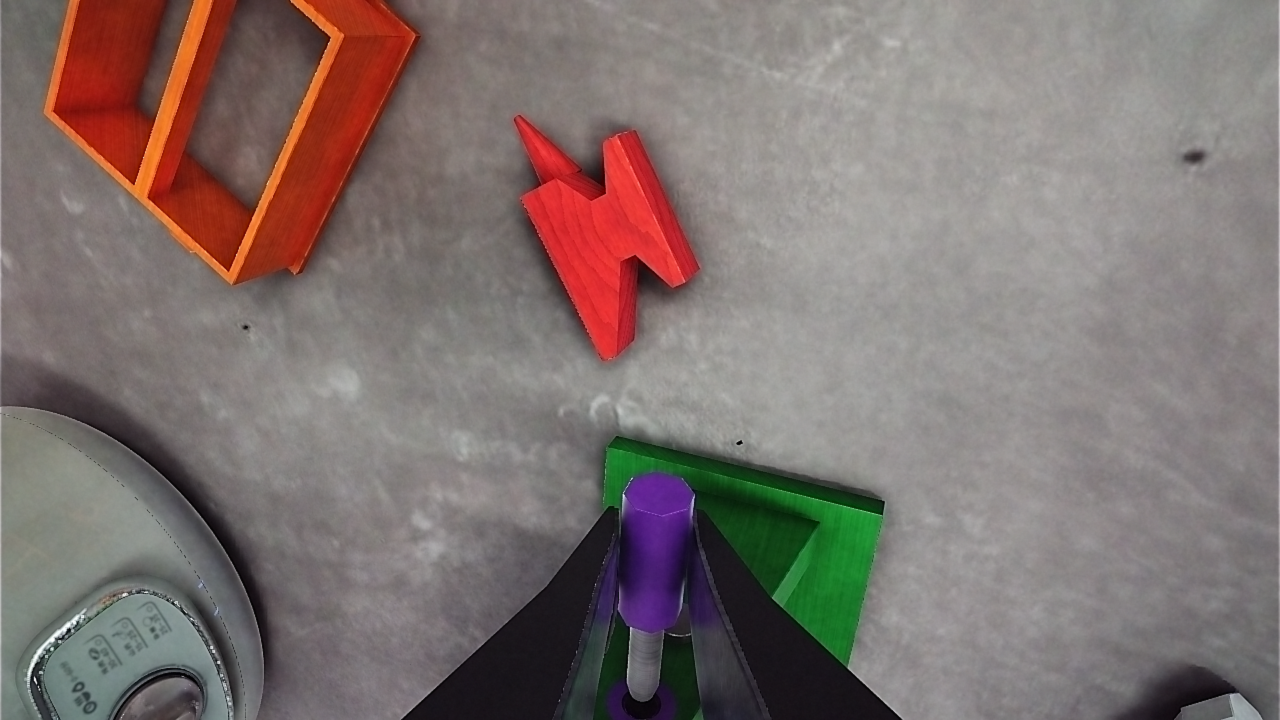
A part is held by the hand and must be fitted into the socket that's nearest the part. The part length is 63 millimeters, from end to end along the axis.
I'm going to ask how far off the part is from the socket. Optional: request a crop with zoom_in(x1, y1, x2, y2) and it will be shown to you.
zoom_in(540, 550, 710, 720)
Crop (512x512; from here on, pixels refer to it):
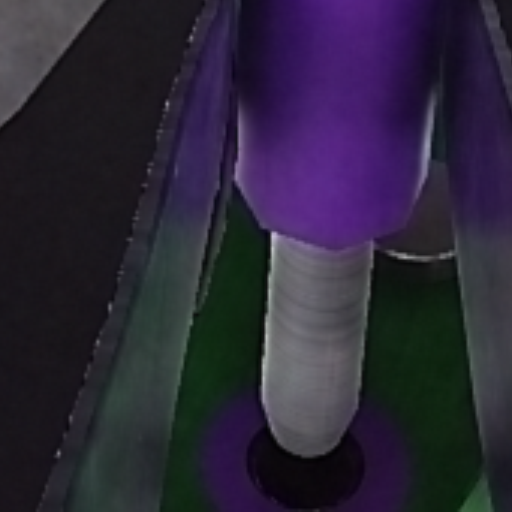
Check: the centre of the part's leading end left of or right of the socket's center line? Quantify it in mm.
Left, 0.1 mm
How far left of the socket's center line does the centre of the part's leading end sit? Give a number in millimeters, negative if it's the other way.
0.1
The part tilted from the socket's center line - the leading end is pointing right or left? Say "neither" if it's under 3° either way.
neither
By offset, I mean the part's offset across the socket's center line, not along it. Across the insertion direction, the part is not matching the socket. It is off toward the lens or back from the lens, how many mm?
Toward the lens, 2.8 mm.
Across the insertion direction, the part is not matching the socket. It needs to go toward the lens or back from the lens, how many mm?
Back from the lens, 2.8 mm.
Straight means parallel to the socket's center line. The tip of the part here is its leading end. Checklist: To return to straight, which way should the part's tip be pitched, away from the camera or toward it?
The tip should be pitched 6° toward the camera.
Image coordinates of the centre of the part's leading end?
x=307, y=427
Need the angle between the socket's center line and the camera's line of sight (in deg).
43°
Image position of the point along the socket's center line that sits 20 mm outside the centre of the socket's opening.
x=319, y=280
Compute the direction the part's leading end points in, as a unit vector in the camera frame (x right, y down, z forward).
[-0.06, 0.87, 0.48]
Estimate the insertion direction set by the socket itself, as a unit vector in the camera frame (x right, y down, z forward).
[-0.05, 0.92, 0.39]
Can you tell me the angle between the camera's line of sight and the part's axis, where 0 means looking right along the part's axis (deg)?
38°
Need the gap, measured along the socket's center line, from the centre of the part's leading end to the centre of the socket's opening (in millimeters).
6.9 mm
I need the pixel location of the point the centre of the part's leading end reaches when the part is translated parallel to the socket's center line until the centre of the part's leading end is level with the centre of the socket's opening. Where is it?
x=302, y=489
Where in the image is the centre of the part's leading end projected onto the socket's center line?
x=310, y=401
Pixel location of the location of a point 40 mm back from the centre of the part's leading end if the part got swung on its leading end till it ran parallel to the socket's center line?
x=336, y=32
